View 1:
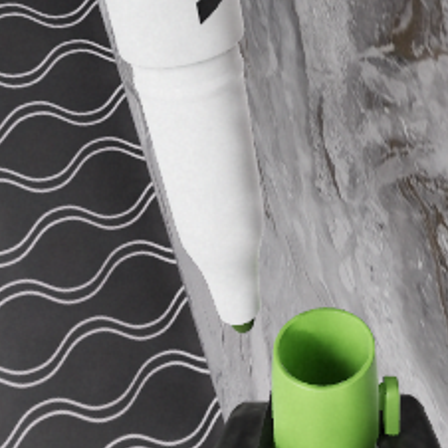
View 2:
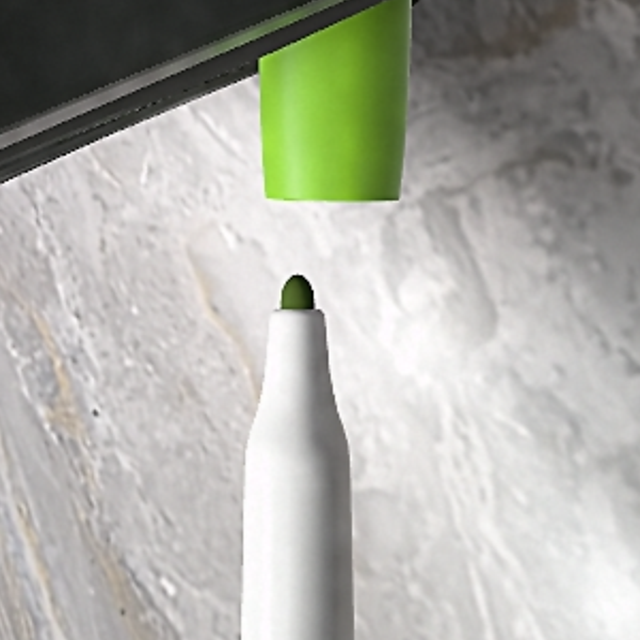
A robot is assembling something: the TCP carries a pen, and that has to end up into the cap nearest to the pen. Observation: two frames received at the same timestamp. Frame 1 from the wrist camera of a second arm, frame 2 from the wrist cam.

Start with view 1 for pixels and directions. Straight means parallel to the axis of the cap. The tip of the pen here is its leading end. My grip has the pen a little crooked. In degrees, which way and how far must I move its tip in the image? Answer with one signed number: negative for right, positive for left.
5°

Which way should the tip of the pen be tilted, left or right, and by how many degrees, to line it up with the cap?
Left, 5 degrees

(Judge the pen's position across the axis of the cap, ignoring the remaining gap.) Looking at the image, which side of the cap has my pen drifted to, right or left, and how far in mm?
Left, 8.0 mm

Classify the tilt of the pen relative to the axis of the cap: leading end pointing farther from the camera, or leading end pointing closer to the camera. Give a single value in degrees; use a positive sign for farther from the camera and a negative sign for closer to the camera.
-1

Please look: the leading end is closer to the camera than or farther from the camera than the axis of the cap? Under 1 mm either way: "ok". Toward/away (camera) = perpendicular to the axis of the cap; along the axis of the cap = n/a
closer

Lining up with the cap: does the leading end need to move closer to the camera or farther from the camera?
farther
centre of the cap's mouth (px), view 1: (324, 346)
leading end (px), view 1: (244, 330)
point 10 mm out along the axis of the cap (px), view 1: (322, 275)
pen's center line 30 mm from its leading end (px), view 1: (188, 65)
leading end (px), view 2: (297, 273)
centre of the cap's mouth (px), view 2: (332, 199)
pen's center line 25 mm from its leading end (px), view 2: (298, 604)
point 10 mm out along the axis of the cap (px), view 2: (330, 322)
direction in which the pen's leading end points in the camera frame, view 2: [0.00, -1.00, -0.05]
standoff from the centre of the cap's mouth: 5.3 mm
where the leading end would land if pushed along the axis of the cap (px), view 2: (298, 202)
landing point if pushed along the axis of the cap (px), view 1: (248, 368)

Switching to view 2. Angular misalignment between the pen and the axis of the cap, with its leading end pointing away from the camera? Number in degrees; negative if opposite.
5
